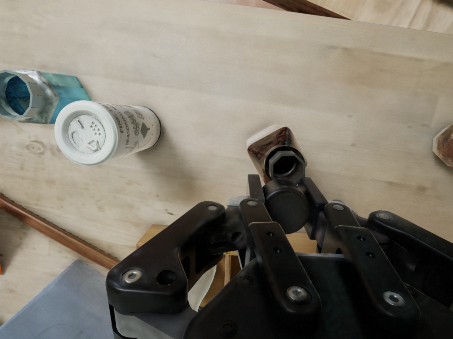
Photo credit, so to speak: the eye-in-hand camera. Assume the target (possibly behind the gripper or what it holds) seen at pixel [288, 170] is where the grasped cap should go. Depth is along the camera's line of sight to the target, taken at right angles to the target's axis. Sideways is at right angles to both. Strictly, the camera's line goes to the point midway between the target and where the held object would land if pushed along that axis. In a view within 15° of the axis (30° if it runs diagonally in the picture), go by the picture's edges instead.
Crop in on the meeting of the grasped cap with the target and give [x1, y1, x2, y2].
[180, 120, 330, 270]
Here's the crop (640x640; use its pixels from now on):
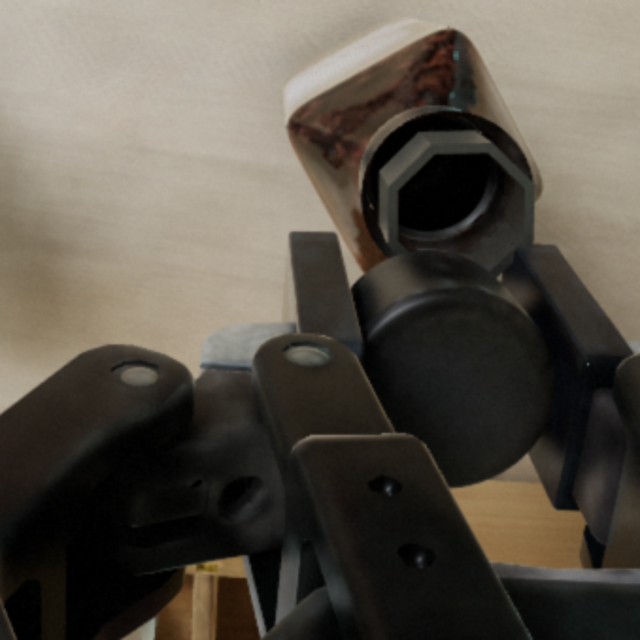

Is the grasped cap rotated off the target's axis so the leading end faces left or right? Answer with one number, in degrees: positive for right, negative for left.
-1

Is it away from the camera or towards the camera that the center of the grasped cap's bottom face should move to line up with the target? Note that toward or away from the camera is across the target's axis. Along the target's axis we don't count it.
towards

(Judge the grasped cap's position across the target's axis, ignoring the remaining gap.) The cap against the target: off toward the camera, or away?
away

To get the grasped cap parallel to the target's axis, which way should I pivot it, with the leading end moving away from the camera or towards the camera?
away

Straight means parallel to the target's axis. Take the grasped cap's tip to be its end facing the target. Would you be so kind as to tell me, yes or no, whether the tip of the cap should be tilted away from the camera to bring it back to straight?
Yes

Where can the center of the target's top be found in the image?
(461, 214)

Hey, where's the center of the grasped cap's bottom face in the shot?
(424, 340)

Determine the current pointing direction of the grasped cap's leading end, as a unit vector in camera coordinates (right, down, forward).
[0.01, -0.25, 0.97]

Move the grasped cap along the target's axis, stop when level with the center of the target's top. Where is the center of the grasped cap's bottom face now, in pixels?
(419, 328)

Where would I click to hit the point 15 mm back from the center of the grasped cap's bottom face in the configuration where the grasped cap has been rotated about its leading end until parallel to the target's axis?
(440, 376)

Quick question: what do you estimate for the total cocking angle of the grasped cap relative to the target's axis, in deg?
5 degrees
